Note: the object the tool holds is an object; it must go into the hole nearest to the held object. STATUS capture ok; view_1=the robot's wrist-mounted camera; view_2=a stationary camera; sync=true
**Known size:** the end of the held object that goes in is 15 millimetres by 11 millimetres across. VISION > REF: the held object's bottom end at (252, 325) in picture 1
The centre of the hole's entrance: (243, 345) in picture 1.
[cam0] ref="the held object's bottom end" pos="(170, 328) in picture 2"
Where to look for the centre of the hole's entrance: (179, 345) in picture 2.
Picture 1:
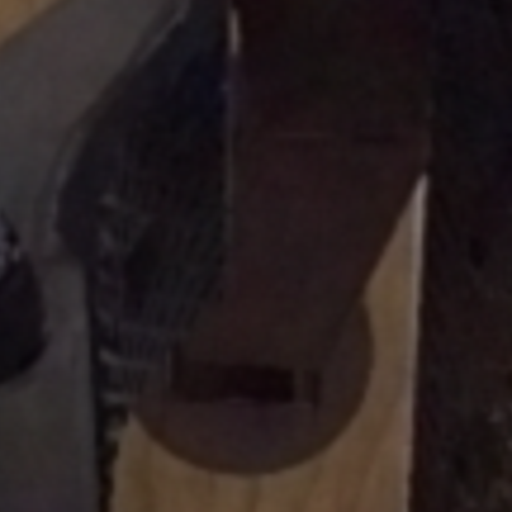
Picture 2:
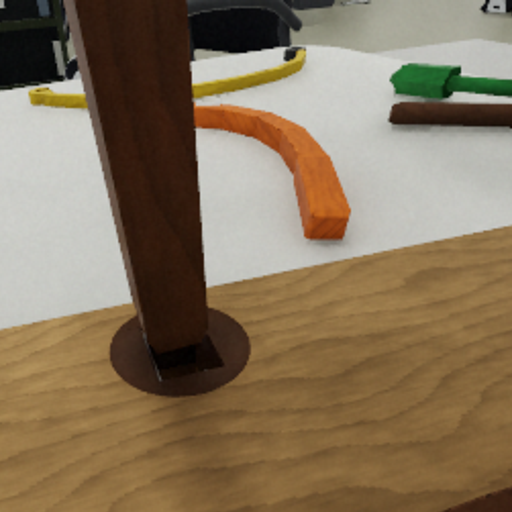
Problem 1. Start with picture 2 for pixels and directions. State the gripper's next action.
Swing the object's tail end 4° right, pivoting on its lower end. Shift the object 1.5 mm right. Then guide it straight in.
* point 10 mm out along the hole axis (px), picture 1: (250, 325)
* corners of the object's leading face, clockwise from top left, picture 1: (191, 276), (318, 287), (314, 374), (185, 363)
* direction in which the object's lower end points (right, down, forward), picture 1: [-0.10, 0.35, 0.93]
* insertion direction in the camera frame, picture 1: [-0.07, 0.28, 0.96]
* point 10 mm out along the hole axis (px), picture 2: (177, 302)
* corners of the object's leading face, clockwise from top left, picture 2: (139, 315), (184, 303), (205, 343), (155, 357)
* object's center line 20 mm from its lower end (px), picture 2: (154, 226)
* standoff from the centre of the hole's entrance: 4.0 mm
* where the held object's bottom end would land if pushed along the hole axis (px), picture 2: (171, 345)
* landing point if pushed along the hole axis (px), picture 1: (249, 333)
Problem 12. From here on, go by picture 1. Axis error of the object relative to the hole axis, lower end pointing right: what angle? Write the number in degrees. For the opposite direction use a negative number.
-1
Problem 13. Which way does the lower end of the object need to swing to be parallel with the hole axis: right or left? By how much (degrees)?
1° right
